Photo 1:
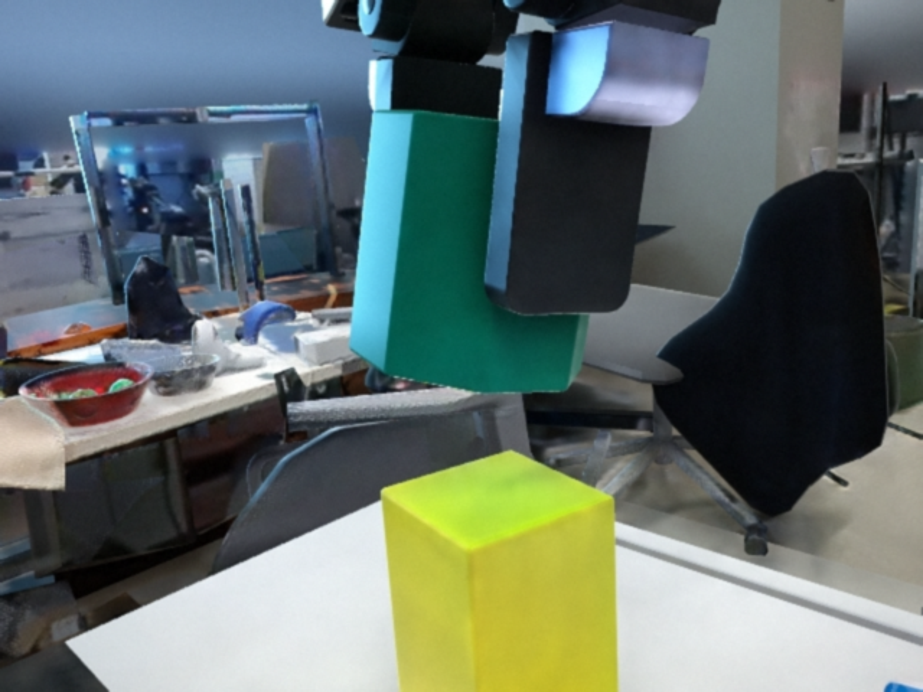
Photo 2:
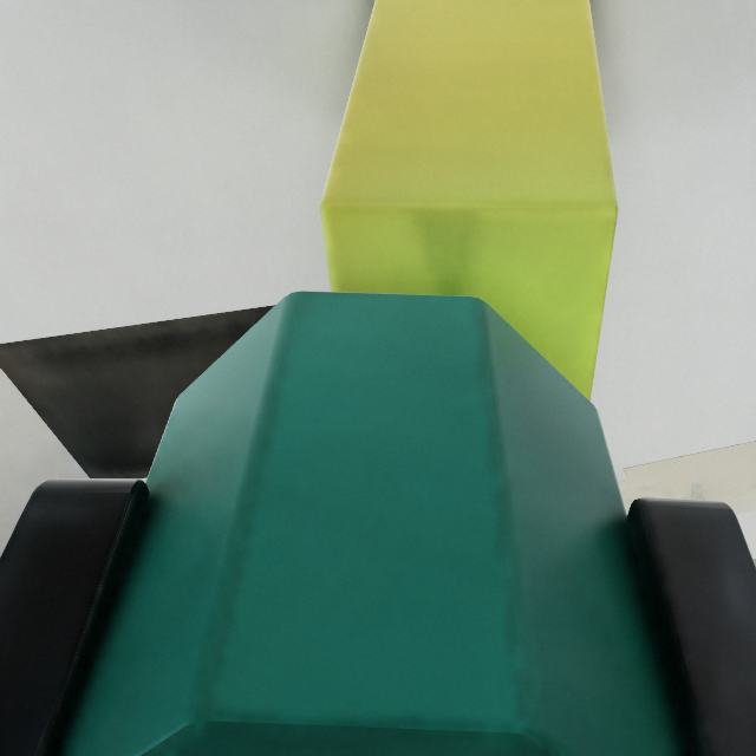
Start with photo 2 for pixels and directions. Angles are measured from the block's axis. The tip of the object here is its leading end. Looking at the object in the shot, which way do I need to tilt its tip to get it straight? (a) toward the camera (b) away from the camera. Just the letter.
a
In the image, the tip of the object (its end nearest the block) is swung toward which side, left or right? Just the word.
left
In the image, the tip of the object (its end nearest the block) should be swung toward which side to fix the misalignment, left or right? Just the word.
right
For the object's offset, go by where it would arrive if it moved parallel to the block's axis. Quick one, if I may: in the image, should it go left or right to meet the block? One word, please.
right
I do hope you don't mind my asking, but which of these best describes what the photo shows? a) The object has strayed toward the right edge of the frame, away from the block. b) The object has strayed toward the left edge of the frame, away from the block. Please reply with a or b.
b
